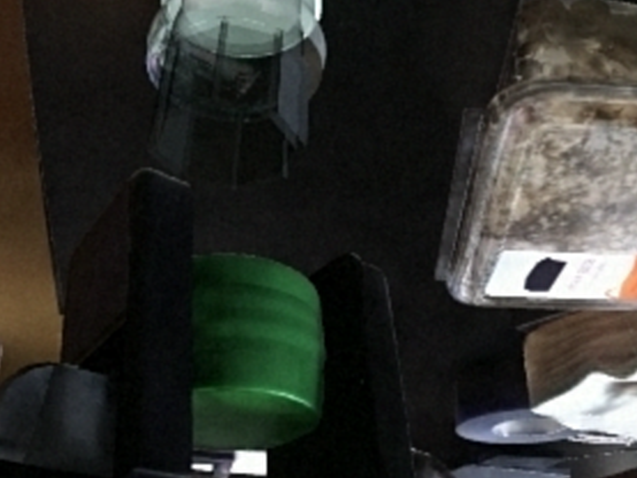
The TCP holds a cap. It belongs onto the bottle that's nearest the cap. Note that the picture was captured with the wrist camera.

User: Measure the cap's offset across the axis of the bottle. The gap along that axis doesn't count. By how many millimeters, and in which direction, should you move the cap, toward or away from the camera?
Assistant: 11.2 mm toward the camera
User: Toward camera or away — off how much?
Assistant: 11.2 mm away from the camera.
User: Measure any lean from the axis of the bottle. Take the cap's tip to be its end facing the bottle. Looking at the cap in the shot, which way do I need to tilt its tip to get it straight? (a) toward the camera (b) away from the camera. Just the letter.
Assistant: a
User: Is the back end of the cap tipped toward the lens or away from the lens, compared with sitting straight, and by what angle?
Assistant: Toward the lens, 5°
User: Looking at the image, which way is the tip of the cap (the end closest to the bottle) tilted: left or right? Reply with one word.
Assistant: left
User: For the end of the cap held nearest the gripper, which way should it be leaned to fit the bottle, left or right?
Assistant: left
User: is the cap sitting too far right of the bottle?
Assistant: yes
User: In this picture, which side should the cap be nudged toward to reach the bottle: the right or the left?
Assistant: It should be nudged toward the left.
